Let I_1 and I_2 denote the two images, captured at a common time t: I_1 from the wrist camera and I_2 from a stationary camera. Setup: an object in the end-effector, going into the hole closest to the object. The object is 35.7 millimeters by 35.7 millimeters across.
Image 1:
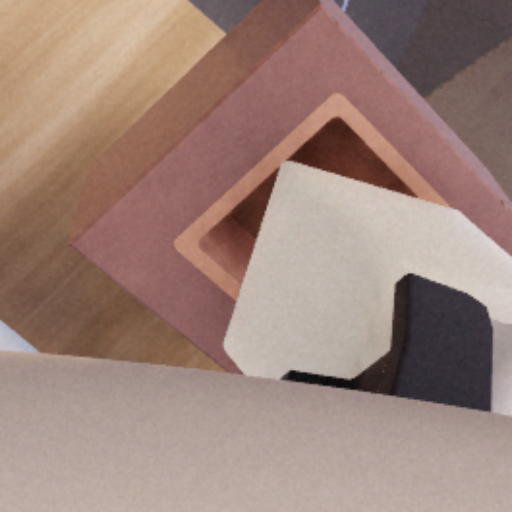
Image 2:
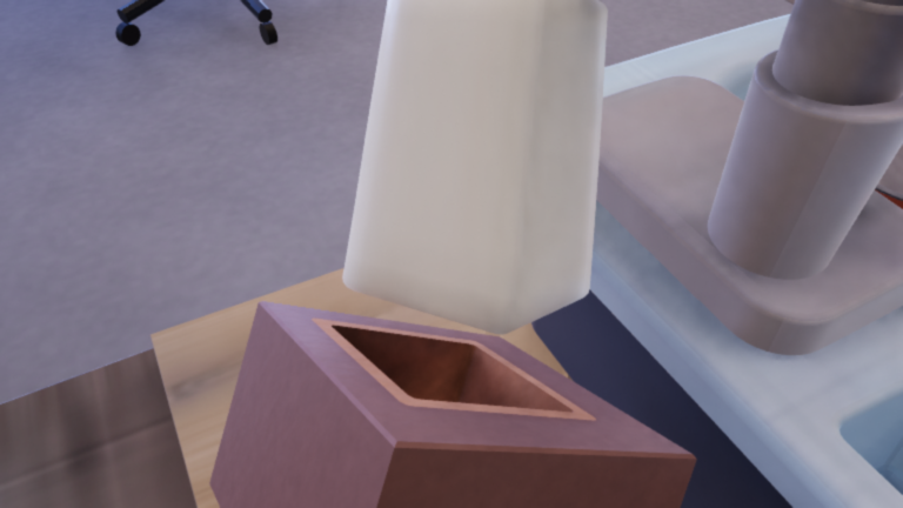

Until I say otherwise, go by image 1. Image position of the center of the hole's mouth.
[331, 242]
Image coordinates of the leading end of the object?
[341, 276]
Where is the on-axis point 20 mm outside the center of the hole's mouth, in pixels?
[344, 288]
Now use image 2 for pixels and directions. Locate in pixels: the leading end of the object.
[469, 295]
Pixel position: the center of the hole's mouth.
[448, 366]
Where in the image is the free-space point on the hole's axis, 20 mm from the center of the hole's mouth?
[478, 269]
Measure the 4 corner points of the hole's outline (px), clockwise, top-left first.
[328, 324], [473, 344], [576, 412], [412, 399]
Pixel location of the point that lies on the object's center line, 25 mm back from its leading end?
[484, 166]
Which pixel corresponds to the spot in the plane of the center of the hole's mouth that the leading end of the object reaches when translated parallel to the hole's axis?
[447, 366]
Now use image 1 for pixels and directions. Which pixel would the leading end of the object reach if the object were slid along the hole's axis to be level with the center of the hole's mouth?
[332, 243]
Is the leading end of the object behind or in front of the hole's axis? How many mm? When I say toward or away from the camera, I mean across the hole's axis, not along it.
0 mm
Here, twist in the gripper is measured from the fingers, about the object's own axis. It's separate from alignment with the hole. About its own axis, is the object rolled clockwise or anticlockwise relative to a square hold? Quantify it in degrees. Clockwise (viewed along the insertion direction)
18 degrees anticlockwise
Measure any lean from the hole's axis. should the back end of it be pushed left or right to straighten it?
left
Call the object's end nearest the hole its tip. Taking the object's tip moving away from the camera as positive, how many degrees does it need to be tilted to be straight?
-6°
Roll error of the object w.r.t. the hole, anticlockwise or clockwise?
Anticlockwise
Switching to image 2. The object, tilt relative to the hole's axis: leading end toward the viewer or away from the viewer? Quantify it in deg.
7 degrees away
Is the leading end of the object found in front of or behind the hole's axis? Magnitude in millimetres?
0 mm
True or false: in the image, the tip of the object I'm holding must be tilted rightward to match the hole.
False
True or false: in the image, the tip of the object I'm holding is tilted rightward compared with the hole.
True
